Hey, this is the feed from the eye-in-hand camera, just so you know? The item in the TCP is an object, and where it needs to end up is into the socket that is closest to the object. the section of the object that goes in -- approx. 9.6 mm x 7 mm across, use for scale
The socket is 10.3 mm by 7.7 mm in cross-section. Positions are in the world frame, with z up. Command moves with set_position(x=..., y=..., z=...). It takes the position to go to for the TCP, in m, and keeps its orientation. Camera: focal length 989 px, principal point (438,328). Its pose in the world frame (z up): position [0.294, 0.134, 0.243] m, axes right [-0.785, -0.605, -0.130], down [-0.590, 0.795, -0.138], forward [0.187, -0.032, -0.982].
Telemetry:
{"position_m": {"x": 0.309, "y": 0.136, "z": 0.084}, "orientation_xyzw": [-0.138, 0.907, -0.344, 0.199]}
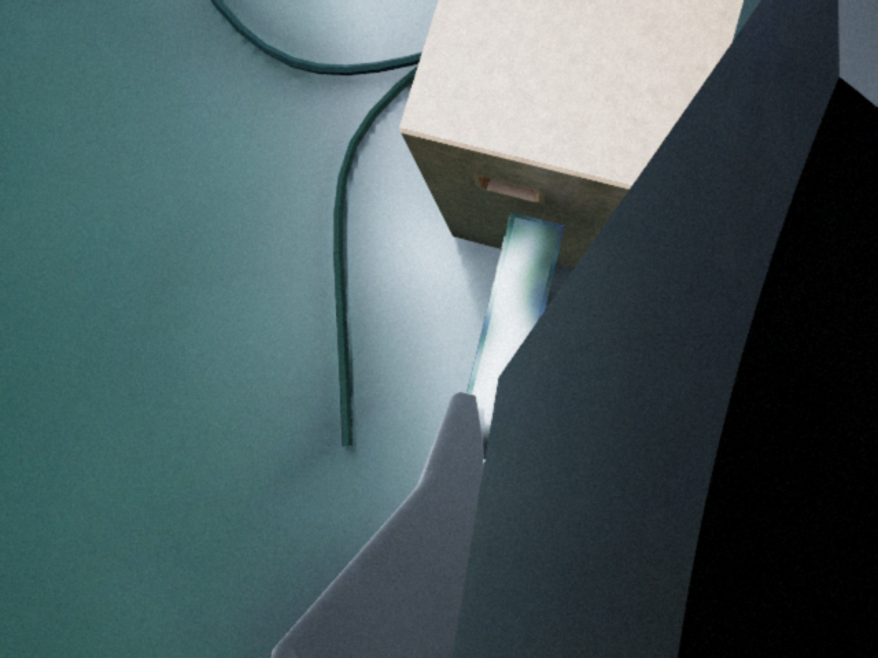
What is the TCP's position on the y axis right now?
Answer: 0.136
